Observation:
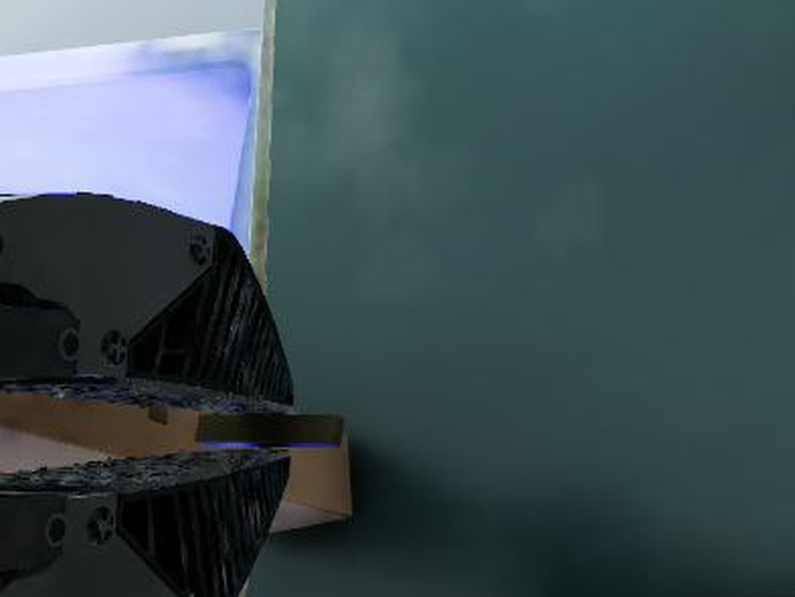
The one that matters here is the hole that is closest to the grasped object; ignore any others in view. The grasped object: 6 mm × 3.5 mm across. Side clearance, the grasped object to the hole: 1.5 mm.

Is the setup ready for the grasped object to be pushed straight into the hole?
No. Tilt the grasped object's back end 11° toward the top of the picture and 3° further from the camera, pivoting on its leading end. Turn it 5° anticlockwise, as seen from its back end. Move the grasped object 7 mm toward the top of the picture and 9 mm further from the camera. Then slide it straight in.
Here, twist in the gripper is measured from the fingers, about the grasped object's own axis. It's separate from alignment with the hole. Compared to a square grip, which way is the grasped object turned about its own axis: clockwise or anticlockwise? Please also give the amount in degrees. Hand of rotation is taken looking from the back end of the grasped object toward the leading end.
Hard to tell from this view: probably between 28° clockwise and 1° anticlockwise. I'd look again from closer, or from another side.
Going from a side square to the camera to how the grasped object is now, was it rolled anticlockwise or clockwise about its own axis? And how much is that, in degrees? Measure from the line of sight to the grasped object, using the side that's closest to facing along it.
Hard to tell from this view: somewhere between 36° clockwise and 7° clockwise. A closer look or another angle would help.
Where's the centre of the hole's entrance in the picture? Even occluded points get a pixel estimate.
[158, 401]
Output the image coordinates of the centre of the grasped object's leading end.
[200, 429]
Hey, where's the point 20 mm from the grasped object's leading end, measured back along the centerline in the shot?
[292, 430]
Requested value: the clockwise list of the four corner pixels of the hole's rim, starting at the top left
[148, 377], [167, 385], [167, 425], [148, 419]
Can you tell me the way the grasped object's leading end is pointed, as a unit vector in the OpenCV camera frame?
[-0.98, 0.01, 0.19]
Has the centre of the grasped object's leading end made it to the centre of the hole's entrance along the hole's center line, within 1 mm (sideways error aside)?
no
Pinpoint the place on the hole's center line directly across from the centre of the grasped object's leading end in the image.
[217, 389]
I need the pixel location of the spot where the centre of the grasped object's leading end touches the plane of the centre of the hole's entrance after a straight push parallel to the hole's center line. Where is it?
[137, 442]
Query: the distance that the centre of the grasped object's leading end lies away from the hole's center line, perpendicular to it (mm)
12 mm
